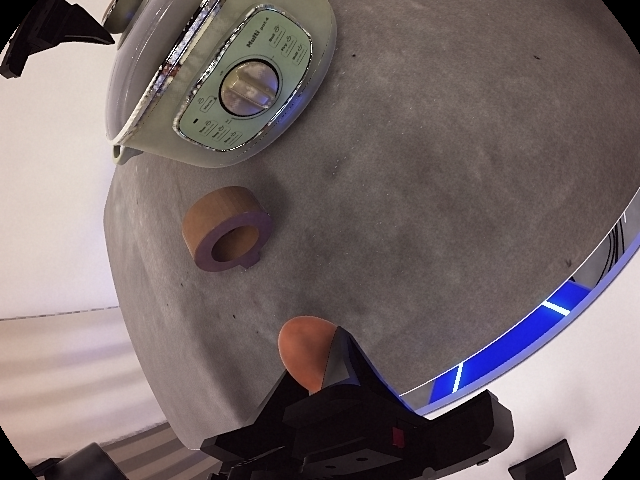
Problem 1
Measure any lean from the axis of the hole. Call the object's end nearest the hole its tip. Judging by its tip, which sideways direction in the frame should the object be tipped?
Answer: Right
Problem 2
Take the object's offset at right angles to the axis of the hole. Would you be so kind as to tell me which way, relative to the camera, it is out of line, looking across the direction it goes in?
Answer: Toward the camera
